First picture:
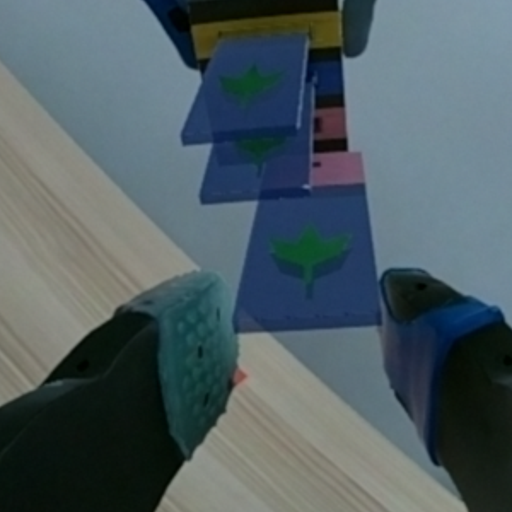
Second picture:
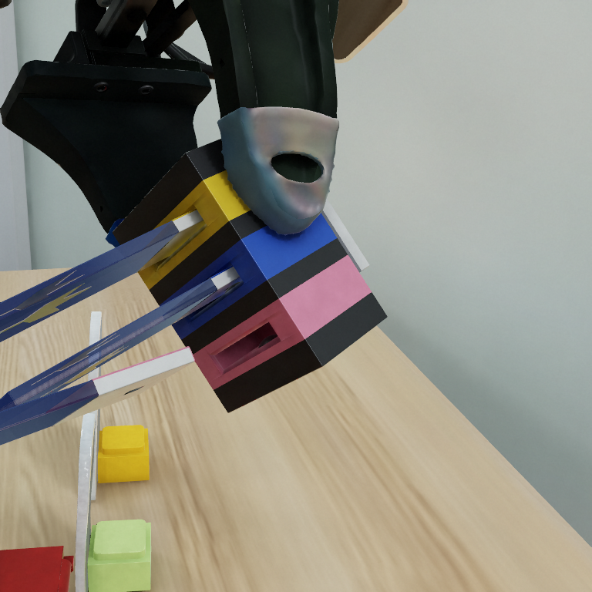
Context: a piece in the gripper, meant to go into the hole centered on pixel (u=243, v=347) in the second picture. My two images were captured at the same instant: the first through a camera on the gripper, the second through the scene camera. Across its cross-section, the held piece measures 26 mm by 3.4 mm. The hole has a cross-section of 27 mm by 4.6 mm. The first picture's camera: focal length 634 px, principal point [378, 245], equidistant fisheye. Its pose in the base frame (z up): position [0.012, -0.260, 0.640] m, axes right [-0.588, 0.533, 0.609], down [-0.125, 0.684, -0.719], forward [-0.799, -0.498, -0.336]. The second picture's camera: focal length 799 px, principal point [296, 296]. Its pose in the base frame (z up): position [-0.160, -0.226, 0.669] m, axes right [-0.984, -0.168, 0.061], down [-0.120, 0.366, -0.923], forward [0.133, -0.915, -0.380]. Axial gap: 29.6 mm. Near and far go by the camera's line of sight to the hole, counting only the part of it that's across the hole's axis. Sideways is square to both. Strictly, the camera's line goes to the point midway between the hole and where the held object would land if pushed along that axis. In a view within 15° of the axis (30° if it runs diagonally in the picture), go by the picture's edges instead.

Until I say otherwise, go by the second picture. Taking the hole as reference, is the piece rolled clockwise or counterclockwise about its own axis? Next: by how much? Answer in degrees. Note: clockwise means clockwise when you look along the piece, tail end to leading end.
0°
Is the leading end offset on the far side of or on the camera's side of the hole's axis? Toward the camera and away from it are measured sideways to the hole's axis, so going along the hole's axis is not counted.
Camera's side
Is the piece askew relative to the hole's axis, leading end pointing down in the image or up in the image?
Down
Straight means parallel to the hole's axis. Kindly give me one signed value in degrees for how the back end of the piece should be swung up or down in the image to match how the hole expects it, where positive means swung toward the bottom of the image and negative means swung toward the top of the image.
+11°
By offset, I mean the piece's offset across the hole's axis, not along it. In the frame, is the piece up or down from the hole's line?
It's up from the line in the frame.
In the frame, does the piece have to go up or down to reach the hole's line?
It has to go down in the frame.
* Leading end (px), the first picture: [314, 159]
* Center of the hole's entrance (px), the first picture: [278, 127]
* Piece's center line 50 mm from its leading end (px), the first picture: [310, 248]
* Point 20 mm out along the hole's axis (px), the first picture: [274, 160]
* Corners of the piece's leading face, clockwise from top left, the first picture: [267, 156], [361, 150], [362, 162], [268, 168]
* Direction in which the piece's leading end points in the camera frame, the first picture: [-0.07, -0.49, 0.87]
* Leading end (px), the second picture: [164, 370]
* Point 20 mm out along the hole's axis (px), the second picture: [184, 386]
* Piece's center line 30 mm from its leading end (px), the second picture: [31, 418]
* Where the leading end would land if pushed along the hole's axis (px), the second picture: [257, 311]
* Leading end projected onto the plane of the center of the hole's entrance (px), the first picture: [317, 108]
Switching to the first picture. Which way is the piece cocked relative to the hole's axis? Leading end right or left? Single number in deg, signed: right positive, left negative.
+1
